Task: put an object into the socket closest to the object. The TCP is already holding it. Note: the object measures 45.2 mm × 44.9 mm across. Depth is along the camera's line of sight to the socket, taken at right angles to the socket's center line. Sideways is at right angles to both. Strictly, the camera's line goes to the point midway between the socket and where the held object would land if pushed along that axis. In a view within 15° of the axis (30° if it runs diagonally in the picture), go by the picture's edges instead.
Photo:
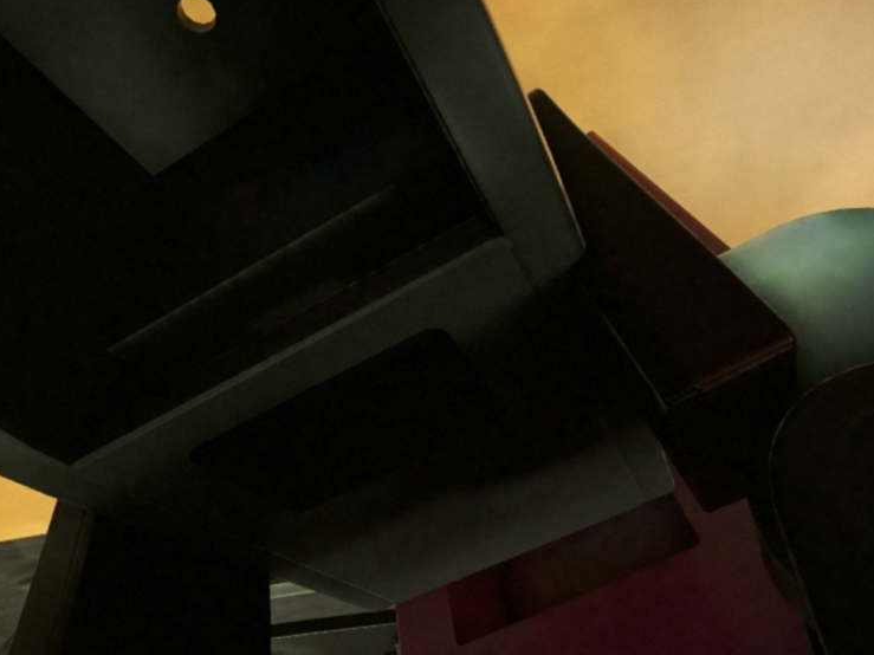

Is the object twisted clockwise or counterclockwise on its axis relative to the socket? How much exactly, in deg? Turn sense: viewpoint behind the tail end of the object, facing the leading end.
Clockwise, 1°
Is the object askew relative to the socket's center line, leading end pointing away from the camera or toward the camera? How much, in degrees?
Away, 9°
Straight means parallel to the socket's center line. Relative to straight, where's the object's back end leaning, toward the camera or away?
It's leaning toward the camera.
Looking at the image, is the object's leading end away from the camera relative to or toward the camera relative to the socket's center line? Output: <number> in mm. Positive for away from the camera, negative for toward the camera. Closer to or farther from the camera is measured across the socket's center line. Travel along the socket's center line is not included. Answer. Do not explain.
-6
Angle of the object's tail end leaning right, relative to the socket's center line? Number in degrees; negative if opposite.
0
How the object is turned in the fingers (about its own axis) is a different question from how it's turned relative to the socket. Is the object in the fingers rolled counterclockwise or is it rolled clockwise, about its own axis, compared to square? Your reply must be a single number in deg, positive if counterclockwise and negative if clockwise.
-1
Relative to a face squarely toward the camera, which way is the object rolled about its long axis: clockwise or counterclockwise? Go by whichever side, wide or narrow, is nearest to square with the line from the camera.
Clockwise
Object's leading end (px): (472, 417)
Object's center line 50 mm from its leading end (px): (274, 197)
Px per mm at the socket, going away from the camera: 4.3
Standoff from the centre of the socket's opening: 31 mm
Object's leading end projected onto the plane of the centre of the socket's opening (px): (549, 502)
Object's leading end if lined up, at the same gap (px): (455, 399)
